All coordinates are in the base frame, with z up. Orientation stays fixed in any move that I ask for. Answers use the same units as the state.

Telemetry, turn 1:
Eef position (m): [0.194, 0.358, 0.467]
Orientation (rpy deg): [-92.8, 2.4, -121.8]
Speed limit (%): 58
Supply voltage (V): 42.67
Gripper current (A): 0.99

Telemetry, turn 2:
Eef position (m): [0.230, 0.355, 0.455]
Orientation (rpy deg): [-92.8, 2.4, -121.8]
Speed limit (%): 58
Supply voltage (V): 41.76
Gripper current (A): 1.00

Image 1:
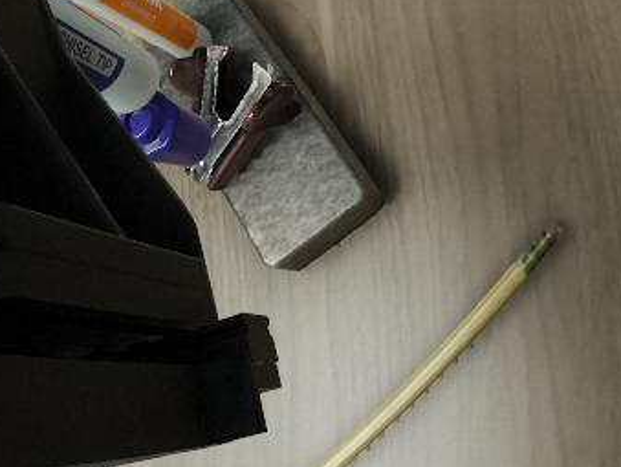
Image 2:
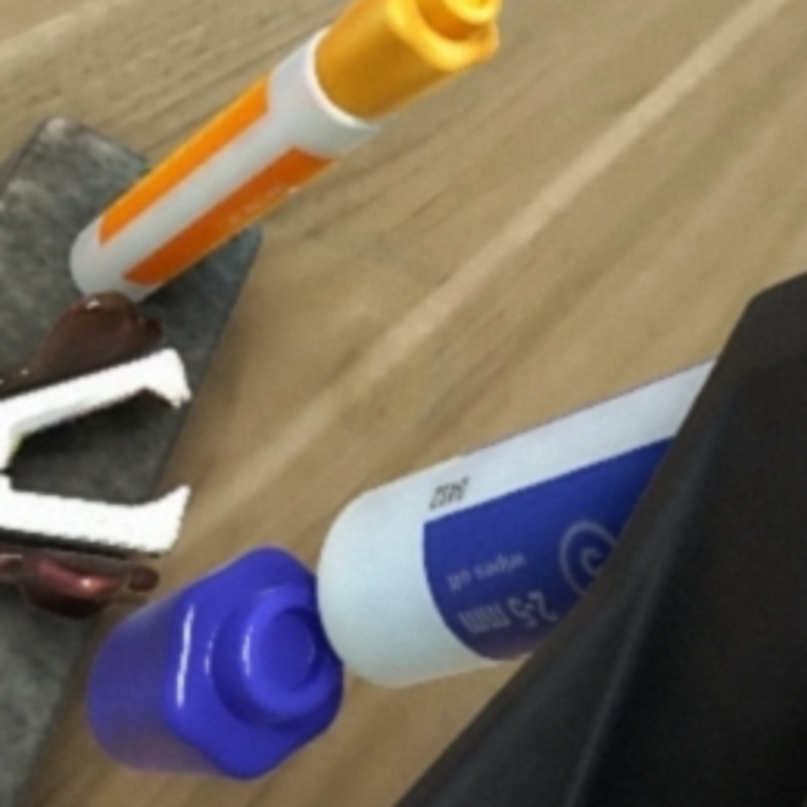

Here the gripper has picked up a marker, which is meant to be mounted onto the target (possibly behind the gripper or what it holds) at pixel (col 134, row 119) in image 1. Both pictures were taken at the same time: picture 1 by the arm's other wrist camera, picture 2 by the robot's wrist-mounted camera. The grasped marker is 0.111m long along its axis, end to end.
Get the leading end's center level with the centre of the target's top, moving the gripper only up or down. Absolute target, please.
[0.230, 0.355, 0.451]
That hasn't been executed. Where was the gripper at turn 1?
[0.194, 0.358, 0.467]
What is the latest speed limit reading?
58%
